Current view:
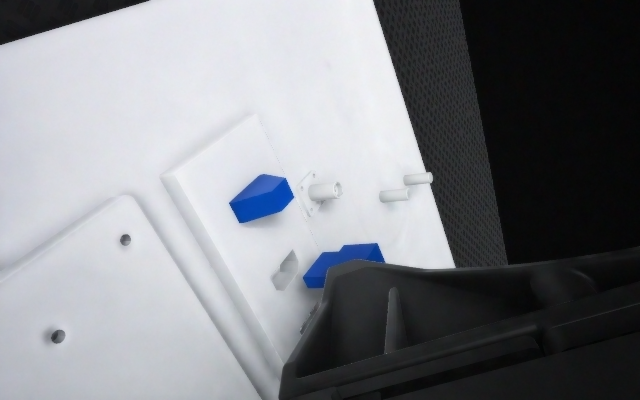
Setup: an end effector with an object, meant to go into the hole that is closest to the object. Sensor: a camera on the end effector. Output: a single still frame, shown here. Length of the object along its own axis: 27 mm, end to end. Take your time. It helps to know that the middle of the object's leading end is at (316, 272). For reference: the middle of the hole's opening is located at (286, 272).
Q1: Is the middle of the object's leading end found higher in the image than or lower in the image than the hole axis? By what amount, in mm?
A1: 0 mm
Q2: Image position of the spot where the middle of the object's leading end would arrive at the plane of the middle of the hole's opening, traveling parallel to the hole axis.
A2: (294, 272)
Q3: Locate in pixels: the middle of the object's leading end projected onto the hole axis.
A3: (309, 272)
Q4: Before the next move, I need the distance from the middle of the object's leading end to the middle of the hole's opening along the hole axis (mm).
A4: 12 mm
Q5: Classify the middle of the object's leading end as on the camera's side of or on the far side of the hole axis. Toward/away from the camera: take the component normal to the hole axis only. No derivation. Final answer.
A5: Far side
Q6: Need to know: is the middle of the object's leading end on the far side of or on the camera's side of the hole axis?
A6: Far side
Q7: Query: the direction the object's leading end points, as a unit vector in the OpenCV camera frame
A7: [-0.78, 0.11, 0.61]
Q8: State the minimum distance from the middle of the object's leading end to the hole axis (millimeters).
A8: 5 mm
